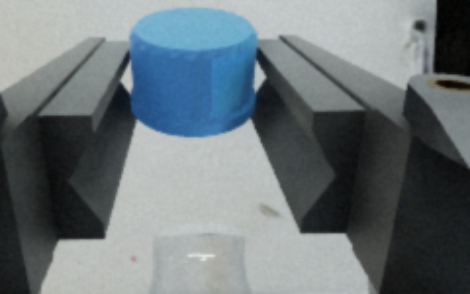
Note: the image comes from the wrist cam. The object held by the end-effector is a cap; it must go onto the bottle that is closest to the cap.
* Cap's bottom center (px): (193, 101)
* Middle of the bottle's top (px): (198, 238)
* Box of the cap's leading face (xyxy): [131, 73, 255, 137]
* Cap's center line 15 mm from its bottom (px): (193, 49)
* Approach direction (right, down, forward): [0.04, 0.99, 0.12]
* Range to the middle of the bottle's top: 12.0 cm
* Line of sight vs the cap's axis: 59 deg
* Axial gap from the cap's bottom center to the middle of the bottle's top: 39 mm
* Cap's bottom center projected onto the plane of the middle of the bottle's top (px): (198, 241)

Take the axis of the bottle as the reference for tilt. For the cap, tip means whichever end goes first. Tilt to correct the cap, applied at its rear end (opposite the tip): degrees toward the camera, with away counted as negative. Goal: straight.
-27°

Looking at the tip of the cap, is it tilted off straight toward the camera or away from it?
Away

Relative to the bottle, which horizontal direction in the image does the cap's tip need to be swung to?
Right

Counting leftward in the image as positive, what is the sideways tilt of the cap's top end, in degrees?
-2°
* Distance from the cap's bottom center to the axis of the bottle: 2 mm
